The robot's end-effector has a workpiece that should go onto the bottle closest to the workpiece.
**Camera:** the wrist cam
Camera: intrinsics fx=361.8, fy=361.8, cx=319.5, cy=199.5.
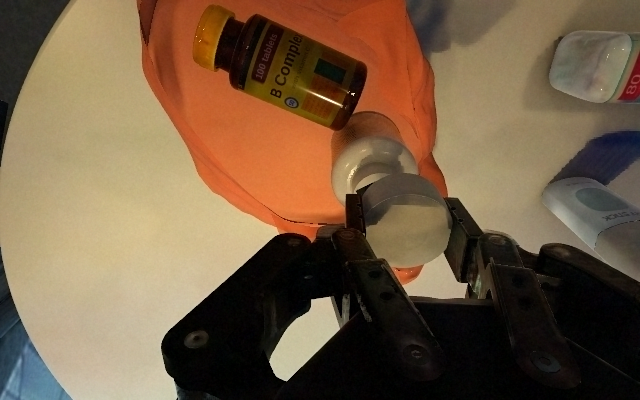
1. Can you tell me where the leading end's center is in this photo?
(400, 209)
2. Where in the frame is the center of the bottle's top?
(379, 197)
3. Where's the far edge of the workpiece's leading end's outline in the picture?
(409, 239)
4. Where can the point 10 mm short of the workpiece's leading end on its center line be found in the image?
(403, 221)
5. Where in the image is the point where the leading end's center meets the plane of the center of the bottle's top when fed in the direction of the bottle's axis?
(387, 172)
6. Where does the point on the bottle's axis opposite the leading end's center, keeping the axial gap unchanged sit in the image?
(390, 237)
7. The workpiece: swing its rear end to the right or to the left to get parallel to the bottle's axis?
Right
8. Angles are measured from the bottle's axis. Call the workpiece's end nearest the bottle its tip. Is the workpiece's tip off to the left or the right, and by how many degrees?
The right, 4.1°
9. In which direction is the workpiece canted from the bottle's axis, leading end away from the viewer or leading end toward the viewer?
Toward
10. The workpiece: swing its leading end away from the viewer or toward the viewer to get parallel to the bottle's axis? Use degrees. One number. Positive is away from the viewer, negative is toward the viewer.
3.6
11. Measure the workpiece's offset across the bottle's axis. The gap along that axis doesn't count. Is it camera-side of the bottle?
Yes.
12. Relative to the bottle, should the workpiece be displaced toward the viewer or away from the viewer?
Away from the viewer
